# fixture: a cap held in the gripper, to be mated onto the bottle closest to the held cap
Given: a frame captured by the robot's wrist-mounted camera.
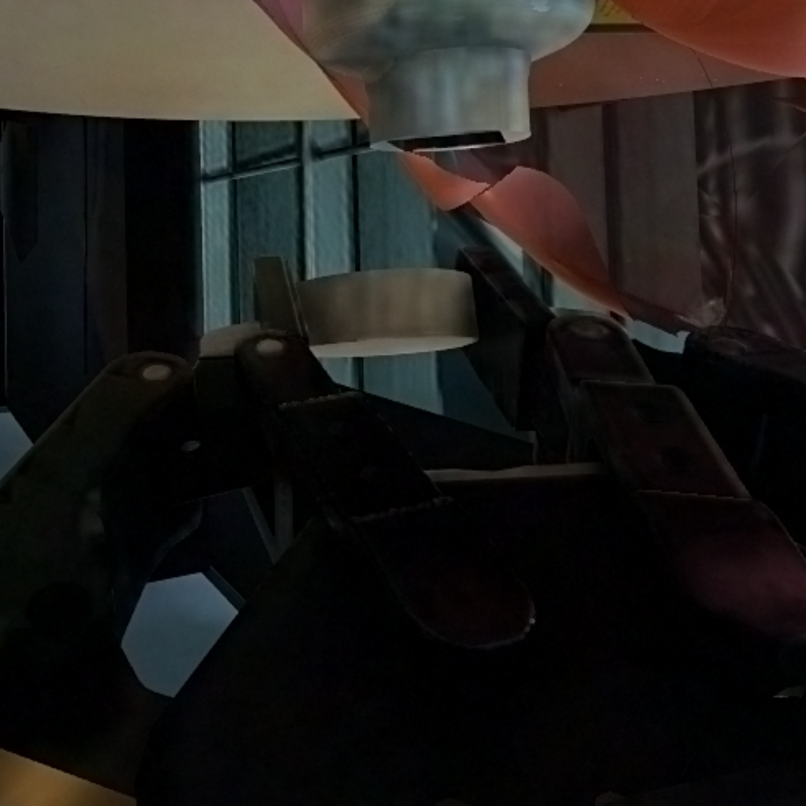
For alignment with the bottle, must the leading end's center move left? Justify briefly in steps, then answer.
Leading end at (374, 286), bottle at (448, 142)
Gap along the axis ≈ 29.0 mm
Pushed straight on, it lands at (368, 149)
Its miss has a component of 80.3 px left
Scale that way ≈ 4.99 px/mm
Offset = 80.3 / 4.99 = 16.1 mm
=> no
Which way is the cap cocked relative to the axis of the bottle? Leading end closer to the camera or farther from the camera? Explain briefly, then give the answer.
If it were straight, the cap would be seen about 93° from end-on
It's seen about 81° from end-on
Its back end leans 93 - 81 = 12° closer to the camera, so its leading end points farther from the camera
=> farther
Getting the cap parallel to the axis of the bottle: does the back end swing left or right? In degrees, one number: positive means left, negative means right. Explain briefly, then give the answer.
Leading end at (374, 286)
10 mm back along its center line: (379, 334)
If it were straight, that would be at (376, 334)
The difference has a component of 3.2 px right
At about 4.89 px/mm, that's 3.2 / 4.89 = 0.7 mm
Its back end leans asin(0.7 / 10) = 4° that way, so its leading end points left
=> 4
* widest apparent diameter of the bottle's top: 160 px
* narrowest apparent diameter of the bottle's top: 18 px
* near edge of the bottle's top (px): (451, 131)
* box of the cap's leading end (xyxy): [280, 268, 471, 301]
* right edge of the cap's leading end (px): (471, 278)
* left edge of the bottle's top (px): (369, 147)
